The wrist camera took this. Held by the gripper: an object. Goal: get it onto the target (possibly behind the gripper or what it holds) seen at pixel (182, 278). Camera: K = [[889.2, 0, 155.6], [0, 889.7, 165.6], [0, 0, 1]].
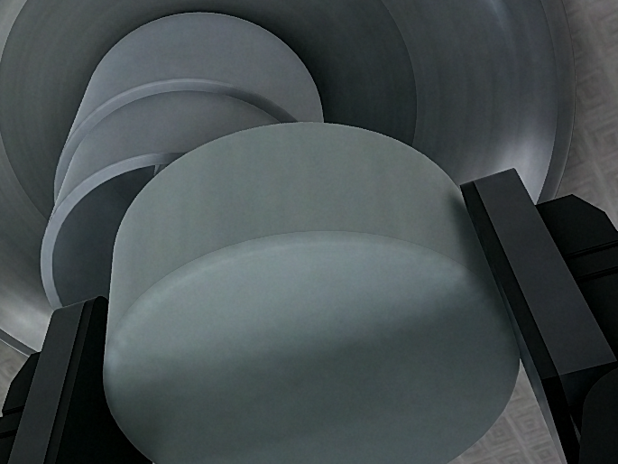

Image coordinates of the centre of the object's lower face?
(291, 266)
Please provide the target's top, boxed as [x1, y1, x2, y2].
[39, 152, 329, 385]
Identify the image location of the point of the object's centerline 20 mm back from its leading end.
(306, 378)
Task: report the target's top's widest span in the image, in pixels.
291 px
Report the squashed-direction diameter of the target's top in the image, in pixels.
229 px
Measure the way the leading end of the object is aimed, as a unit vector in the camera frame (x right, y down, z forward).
[0.02, -0.62, 0.79]
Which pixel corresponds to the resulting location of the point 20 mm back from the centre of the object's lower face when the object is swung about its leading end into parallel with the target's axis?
(296, 362)
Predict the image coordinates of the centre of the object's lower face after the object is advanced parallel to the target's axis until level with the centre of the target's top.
(290, 246)
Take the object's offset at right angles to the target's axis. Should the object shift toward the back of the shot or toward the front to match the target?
Toward the back
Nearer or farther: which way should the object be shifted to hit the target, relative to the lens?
Farther
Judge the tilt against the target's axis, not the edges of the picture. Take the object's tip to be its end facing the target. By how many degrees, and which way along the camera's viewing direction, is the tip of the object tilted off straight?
8° toward the camera
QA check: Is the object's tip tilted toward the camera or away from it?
The tip is tilted 8° toward the camera.
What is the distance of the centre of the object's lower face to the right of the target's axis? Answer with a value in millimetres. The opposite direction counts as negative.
16.1
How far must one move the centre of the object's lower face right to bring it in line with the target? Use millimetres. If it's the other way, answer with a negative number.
-16.1
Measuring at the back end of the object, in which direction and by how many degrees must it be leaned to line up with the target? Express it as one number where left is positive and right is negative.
+4°
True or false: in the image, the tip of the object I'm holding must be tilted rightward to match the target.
True
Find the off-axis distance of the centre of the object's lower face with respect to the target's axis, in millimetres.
17.6 mm
